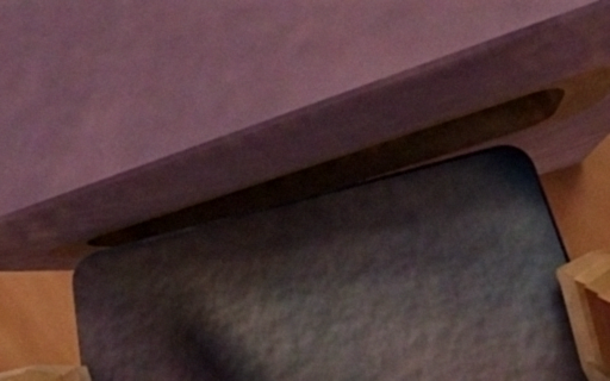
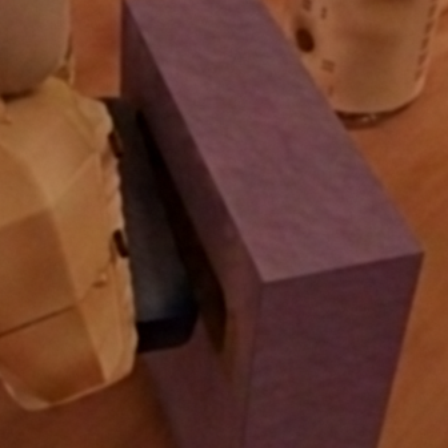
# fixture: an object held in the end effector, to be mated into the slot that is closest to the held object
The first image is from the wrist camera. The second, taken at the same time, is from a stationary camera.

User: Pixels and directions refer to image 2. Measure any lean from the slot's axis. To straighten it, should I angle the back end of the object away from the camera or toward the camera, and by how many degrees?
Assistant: Away from the camera, 3 degrees
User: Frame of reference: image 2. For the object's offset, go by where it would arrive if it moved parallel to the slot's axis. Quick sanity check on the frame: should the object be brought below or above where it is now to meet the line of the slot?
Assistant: Below
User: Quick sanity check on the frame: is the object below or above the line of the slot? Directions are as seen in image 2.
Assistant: Above
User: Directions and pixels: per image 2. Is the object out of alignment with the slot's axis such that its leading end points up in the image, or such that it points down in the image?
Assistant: down
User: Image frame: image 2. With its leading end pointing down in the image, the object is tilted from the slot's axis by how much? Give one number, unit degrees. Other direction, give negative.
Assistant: 3
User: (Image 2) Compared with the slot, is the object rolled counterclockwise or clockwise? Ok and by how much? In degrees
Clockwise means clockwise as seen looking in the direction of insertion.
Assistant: clockwise, 11°
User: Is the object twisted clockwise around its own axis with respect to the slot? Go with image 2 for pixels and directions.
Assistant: yes
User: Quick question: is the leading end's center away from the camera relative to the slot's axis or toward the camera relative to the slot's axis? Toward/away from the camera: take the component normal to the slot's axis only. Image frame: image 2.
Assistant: away
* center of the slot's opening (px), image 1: (312,182)
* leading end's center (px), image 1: (294,206)
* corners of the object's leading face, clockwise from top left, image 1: (69,254), (519,134), (501,162), (111,265)
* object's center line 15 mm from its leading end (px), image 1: (314,289)
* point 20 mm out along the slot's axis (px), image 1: (341,292)
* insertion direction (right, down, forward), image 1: [-0.25, -0.95, 0.20]
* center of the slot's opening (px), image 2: (176,223)
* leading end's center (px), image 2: (160,213)
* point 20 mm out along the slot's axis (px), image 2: (105,235)
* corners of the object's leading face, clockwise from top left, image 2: (130,95), (204,312), (194,344), (123,129)
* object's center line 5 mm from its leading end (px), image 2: (143,215)
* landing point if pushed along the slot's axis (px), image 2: (172,211)
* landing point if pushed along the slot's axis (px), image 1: (290,188)
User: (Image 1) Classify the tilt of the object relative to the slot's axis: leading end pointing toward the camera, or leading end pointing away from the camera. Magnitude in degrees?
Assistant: away, 4°
